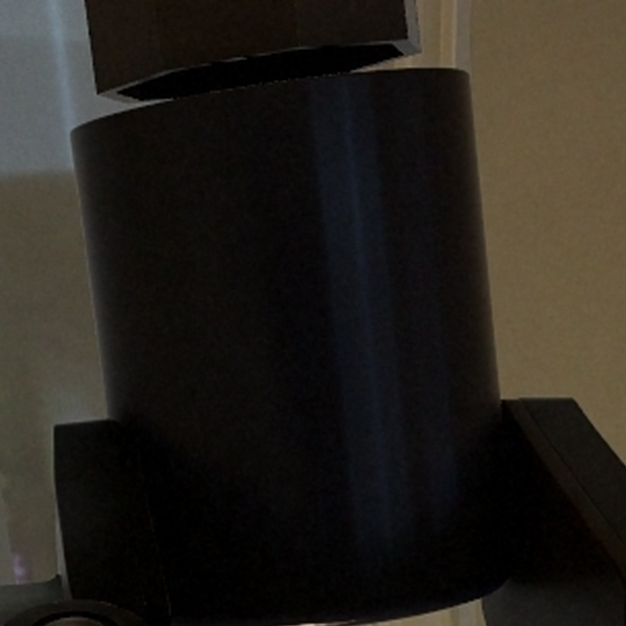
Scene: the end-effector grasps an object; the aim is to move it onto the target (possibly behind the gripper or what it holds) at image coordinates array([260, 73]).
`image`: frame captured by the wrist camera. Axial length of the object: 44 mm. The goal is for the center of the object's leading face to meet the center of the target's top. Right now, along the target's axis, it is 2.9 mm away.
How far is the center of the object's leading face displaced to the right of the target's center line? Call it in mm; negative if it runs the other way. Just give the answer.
+0.2

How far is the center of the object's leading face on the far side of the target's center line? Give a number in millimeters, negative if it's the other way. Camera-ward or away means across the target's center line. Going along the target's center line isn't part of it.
-2.0

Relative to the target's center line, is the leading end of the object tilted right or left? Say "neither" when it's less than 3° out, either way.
neither

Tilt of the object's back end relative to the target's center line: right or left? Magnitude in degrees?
0°

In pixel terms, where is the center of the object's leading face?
[266, 104]

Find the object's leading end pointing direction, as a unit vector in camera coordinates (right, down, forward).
[-0.13, -0.99, -0.11]

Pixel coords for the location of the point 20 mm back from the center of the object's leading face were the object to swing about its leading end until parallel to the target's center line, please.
[294, 334]

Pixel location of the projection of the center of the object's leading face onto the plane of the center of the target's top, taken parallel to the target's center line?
[262, 71]
